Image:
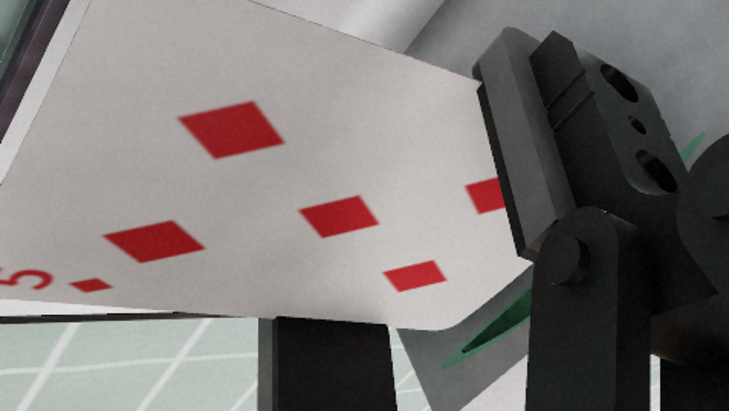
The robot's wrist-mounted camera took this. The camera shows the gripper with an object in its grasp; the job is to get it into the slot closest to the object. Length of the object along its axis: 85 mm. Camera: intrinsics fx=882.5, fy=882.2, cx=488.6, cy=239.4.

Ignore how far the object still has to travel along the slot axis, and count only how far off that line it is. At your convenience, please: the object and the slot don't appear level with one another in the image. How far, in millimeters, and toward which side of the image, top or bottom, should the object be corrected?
Toward the bottom, 4.4 mm
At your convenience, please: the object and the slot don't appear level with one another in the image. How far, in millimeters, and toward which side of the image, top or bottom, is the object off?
Toward the top, 4.4 mm
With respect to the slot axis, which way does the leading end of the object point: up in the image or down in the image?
down
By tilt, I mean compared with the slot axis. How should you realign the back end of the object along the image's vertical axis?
Tilt it down
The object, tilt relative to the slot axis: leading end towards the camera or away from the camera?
towards
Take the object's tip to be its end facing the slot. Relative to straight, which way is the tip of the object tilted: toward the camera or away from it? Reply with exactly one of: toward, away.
toward
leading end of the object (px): (541, 249)
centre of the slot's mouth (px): (563, 275)
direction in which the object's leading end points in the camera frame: [0.71, 0.13, 0.69]
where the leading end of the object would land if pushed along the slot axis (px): (561, 250)
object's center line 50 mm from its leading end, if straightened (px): (304, 237)
